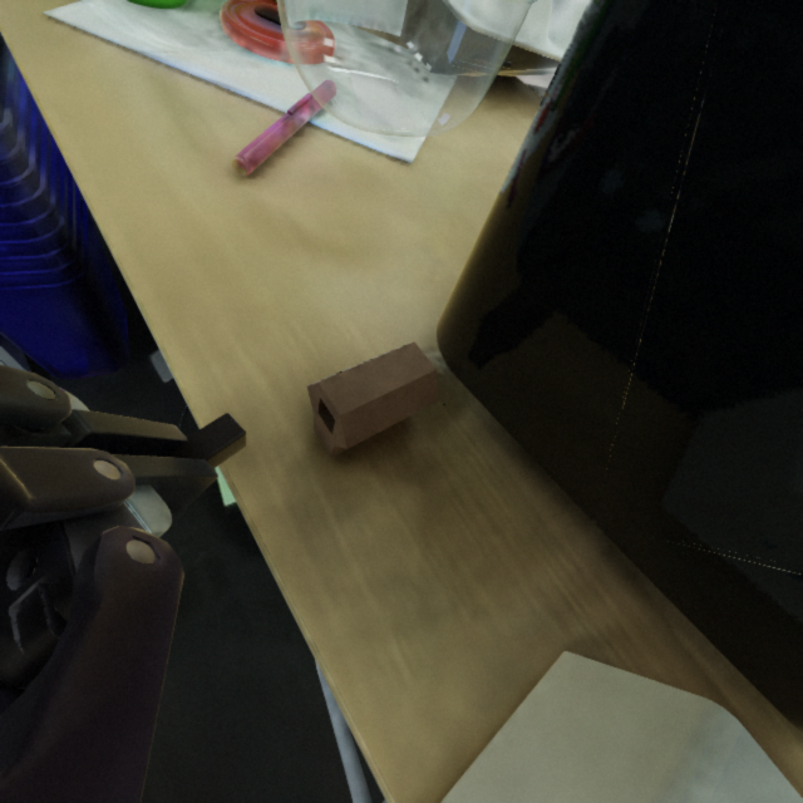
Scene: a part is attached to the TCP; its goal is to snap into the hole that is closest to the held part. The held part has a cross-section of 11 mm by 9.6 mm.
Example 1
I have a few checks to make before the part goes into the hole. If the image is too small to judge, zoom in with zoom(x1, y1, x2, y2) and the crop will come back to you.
zoom(160, 300, 400, 540)
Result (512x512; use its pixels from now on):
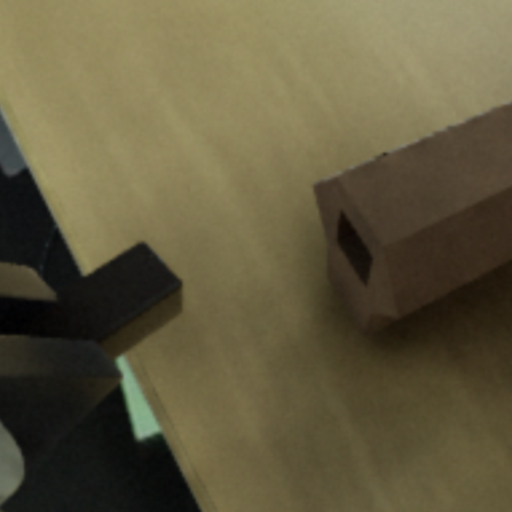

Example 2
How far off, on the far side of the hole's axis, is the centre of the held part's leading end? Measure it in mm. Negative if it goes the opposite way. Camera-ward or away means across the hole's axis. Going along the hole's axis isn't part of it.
-4.0

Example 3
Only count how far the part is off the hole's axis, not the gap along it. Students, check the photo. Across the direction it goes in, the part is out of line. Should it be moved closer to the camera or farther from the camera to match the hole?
Farther

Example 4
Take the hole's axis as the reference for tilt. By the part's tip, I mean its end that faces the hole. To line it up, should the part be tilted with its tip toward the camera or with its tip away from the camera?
Tilt it 8° with its tip toward the camera.

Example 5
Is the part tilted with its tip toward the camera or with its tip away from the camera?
It's tilted 8° with its tip away from the camera.

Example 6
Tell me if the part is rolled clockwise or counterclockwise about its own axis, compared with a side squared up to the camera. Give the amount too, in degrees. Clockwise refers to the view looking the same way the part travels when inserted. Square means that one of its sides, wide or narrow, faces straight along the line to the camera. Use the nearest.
counterclockwise, 22°

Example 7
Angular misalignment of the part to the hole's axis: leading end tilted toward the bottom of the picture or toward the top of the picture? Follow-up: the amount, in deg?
up, 11°
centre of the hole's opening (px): [353, 249]
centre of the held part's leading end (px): [165, 275]
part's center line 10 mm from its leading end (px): [105, 315]
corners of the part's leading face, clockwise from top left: [143, 236], [185, 282], [186, 312], [146, 269]
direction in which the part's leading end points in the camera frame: [0.63, -0.54, 0.56]
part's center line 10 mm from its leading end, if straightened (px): [97, 304]
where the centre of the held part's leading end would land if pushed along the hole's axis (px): [338, 200]
